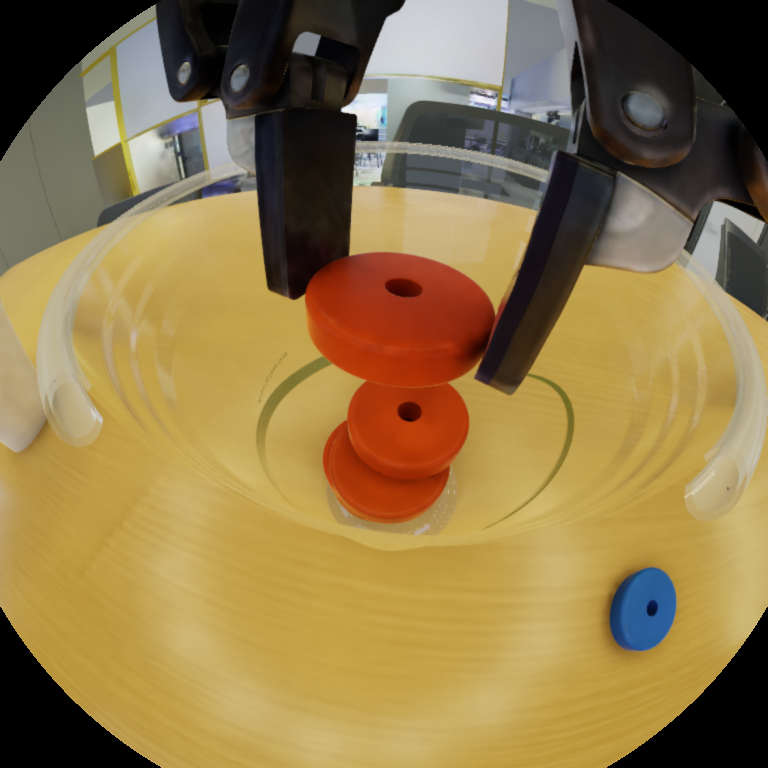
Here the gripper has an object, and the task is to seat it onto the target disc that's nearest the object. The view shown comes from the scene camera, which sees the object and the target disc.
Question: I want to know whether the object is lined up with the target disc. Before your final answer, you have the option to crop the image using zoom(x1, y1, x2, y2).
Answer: zoom(280, 260, 580, 560)
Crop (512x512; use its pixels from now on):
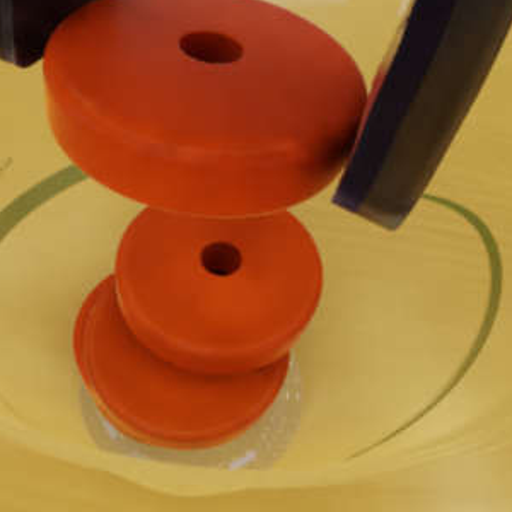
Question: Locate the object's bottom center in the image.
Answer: [200, 110]
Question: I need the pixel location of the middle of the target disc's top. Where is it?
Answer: [221, 257]
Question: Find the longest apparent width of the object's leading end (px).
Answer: 303 px
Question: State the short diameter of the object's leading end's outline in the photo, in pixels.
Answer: 183 px
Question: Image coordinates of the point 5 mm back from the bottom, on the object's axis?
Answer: [206, 76]
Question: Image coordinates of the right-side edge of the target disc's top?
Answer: [324, 269]
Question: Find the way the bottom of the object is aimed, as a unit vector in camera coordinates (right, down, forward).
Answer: [-0.10, 0.67, 0.73]
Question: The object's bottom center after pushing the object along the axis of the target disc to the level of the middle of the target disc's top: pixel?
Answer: [189, 270]
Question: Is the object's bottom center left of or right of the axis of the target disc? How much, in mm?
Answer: left, 5 mm
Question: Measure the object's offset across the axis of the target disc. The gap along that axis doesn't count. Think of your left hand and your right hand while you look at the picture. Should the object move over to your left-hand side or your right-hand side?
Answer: It should move over to the right-hand side.
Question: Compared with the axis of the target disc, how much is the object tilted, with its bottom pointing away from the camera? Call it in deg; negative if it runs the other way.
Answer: -2
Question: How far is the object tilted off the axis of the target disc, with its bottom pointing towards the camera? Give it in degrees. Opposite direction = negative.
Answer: 2
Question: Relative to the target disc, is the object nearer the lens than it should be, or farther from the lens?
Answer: Nearer
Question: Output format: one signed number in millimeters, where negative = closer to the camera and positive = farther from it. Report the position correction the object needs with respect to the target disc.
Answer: 3
